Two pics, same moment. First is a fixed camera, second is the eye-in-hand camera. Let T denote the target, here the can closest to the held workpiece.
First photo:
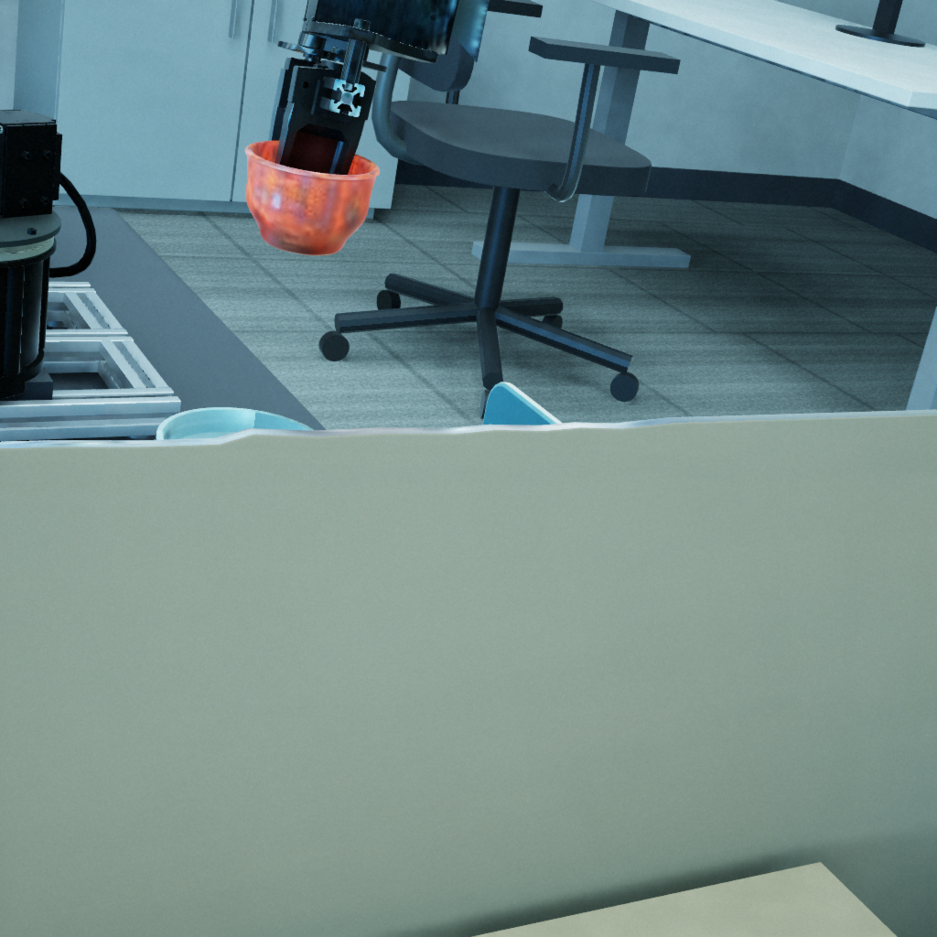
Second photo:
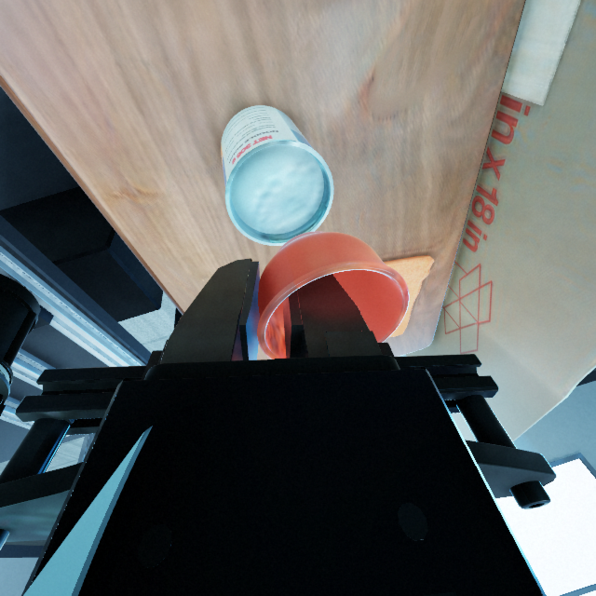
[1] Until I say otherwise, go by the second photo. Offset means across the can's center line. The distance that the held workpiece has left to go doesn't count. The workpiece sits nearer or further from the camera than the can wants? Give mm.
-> Nearer, 12.9 mm.
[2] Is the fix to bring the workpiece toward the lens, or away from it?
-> Away from the lens, 12.9 mm.
